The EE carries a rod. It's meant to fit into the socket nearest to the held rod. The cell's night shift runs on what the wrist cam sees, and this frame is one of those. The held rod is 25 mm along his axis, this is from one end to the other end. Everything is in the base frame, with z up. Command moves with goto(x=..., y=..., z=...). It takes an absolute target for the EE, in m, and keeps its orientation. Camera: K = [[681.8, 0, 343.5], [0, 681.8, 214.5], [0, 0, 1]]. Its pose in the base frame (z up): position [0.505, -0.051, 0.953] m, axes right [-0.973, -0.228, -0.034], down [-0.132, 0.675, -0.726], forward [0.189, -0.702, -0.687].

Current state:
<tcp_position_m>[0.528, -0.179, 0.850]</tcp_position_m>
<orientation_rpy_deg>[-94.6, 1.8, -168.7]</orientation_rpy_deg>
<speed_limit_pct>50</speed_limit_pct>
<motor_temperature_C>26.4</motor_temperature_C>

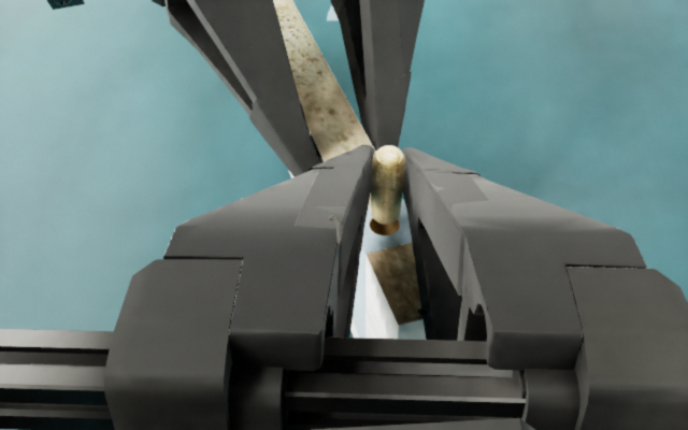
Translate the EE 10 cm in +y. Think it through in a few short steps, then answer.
Now at [0.528, -0.179, 0.850]
Move by [0.000, 0.100, 0.000]
x: 0.528 + 0.000 = 0.528
y: -0.179 + 0.100 = -0.079
z: 0.850 + 0.000 = 0.850
So: goto(x=0.528, y=-0.079, z=0.850)

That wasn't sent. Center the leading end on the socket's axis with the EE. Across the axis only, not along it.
goto(x=0.528, y=-0.177, z=0.850)
